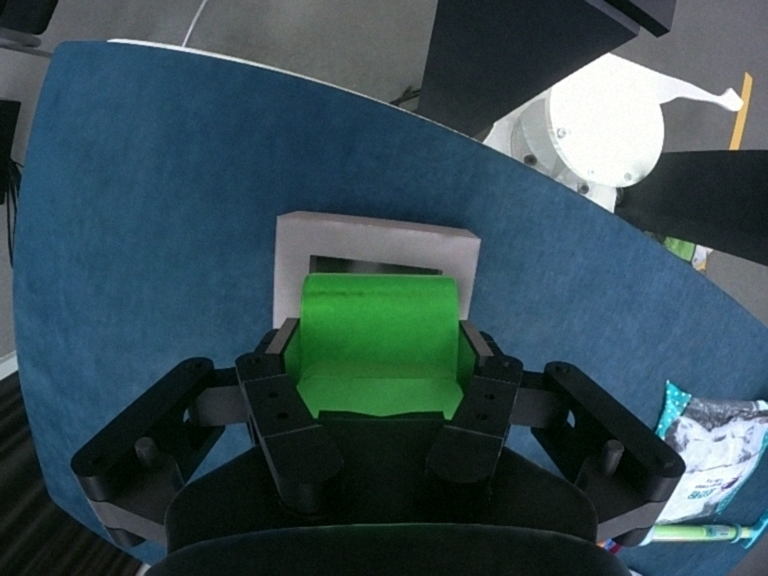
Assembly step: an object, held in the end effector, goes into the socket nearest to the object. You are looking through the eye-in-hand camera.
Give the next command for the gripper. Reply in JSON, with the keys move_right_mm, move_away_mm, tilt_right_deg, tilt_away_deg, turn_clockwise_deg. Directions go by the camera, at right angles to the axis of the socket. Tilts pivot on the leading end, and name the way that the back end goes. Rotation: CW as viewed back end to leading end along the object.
{"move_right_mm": -5.6, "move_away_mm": -2.2, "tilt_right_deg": -2, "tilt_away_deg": 11, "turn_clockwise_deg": 5}
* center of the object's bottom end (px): (378, 338)
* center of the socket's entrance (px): (369, 324)
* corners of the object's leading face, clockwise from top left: (314, 272), (444, 275), (438, 398), (315, 396)
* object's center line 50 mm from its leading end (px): (379, 369)
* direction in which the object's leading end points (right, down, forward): [-0.02, -0.08, 1.00]
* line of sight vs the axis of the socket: 22°
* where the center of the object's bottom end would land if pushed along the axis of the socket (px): (379, 330)
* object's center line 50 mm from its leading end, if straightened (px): (369, 392)
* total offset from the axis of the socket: 6.0 mm
